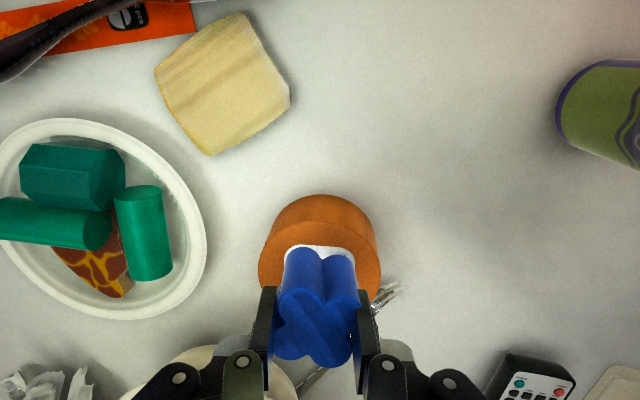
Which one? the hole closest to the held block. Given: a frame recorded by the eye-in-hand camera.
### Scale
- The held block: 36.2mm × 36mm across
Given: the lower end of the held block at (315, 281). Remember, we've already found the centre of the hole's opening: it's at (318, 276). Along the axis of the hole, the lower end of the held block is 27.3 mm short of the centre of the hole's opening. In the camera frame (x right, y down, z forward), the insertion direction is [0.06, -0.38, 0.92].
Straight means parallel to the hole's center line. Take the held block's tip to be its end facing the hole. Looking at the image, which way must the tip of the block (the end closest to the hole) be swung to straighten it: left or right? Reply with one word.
right

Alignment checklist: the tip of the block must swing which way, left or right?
right

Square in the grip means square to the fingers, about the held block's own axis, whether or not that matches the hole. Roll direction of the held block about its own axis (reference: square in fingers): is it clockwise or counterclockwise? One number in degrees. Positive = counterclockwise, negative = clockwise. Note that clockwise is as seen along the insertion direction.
-12

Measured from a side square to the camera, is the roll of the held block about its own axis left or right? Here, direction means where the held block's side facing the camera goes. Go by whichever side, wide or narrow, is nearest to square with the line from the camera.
Right

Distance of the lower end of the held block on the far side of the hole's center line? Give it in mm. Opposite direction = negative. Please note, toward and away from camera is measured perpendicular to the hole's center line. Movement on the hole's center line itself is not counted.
-16.1

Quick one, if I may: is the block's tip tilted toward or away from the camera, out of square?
Away

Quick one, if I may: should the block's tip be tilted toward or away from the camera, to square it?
Toward

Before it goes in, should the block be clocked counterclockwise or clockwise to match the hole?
counterclockwise

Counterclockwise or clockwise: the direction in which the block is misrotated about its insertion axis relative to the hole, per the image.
clockwise
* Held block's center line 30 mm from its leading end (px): (315, 316)
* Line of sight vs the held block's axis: 31 deg
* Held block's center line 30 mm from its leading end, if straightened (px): (310, 321)
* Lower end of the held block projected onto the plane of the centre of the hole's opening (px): (319, 253)
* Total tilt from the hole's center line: 7 deg
